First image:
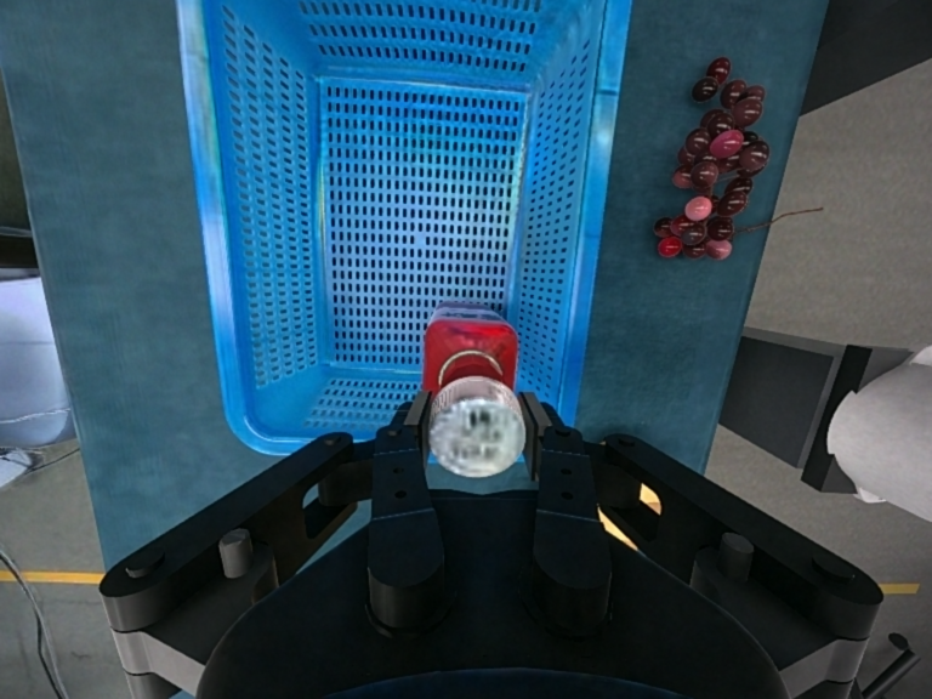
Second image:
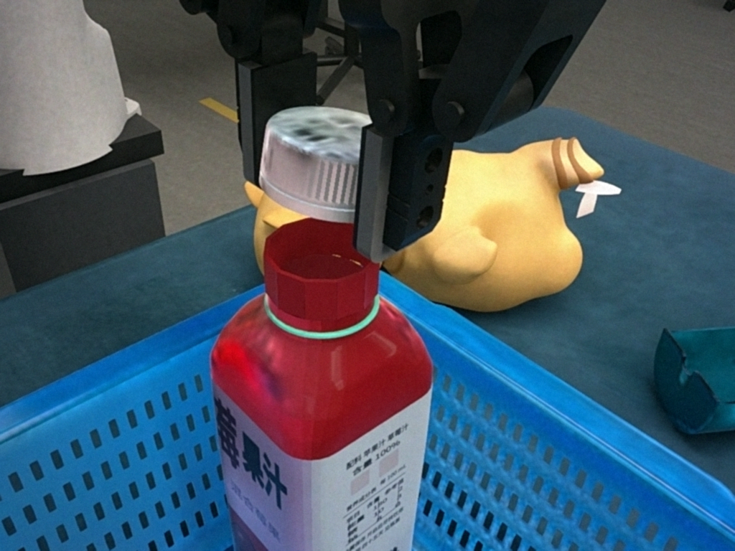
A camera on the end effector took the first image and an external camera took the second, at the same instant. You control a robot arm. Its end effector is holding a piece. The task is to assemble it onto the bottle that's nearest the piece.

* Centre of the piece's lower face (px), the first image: [475, 416]
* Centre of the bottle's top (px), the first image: [473, 394]
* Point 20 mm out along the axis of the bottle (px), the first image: [476, 410]
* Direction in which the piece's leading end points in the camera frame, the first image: [0.00, -0.38, 0.93]
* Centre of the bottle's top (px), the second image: [322, 247]
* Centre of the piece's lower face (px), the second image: [331, 188]
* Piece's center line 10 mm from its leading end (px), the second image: [337, 154]
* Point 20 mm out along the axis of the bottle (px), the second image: [322, 187]
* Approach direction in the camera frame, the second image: [-0.04, 0.81, 0.59]
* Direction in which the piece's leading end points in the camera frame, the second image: [-0.17, 0.84, 0.51]
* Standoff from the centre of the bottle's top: 18.4 mm
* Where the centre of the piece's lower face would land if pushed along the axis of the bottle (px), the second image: [331, 243]
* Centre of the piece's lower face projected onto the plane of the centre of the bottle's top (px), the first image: [473, 401]
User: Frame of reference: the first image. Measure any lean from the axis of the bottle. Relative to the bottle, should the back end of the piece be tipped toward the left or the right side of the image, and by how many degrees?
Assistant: Toward the right side, 4 degrees
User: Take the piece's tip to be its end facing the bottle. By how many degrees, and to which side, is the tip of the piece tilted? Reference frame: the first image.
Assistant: 4° to the right
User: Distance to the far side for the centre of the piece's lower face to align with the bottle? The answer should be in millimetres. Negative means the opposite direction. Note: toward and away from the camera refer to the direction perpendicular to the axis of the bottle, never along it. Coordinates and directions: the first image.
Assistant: -3.4
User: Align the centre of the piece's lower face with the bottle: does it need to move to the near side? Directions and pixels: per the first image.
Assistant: Yes
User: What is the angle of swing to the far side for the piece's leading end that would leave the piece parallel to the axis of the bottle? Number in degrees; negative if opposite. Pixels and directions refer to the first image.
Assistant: 9
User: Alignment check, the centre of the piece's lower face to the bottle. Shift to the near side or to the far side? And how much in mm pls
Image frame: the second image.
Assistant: Near side, 2.3 mm
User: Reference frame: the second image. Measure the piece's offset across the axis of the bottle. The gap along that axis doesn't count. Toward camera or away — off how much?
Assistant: 2.3 mm away from the camera.
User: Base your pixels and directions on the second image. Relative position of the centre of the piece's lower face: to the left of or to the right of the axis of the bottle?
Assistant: Right
